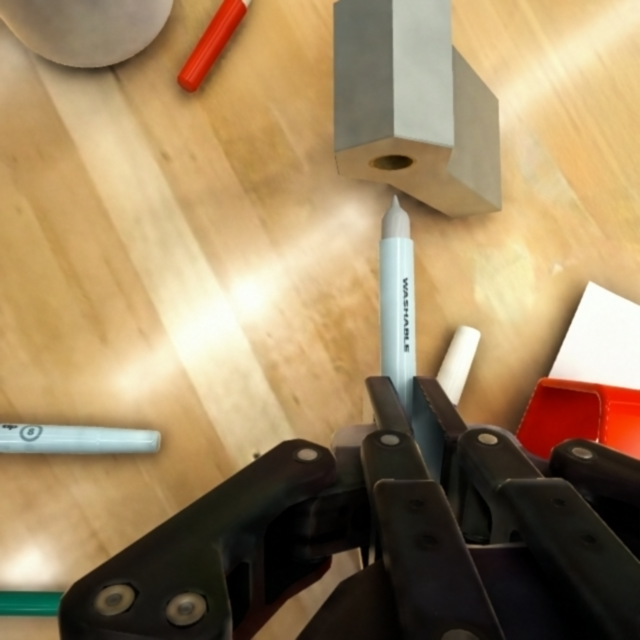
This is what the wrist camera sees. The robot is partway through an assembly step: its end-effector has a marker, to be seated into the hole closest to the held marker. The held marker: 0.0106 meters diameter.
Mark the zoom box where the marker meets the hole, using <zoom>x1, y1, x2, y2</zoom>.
<zoom>250, 80, 490, 320</zoom>
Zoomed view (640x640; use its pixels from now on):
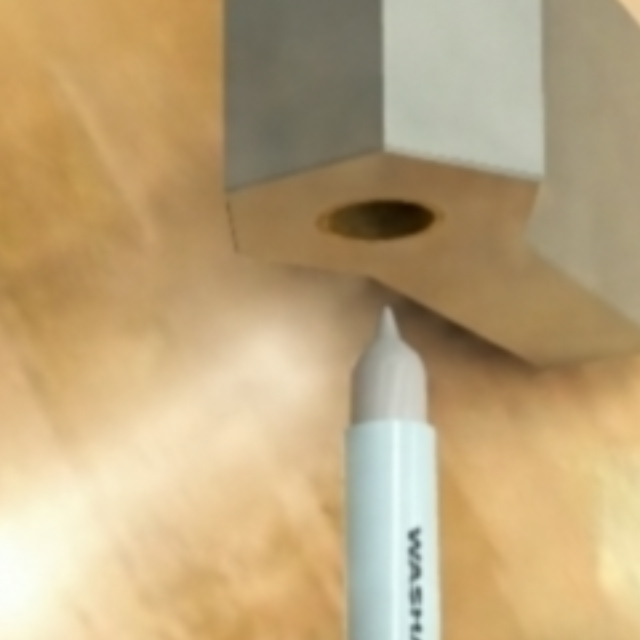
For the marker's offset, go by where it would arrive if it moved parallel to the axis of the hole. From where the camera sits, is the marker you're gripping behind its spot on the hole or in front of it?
Behind
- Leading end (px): (385, 307)
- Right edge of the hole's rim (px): (435, 218)
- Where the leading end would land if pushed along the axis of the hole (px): (385, 233)
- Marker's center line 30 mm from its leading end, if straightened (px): (389, 565)
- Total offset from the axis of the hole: 4.1 mm
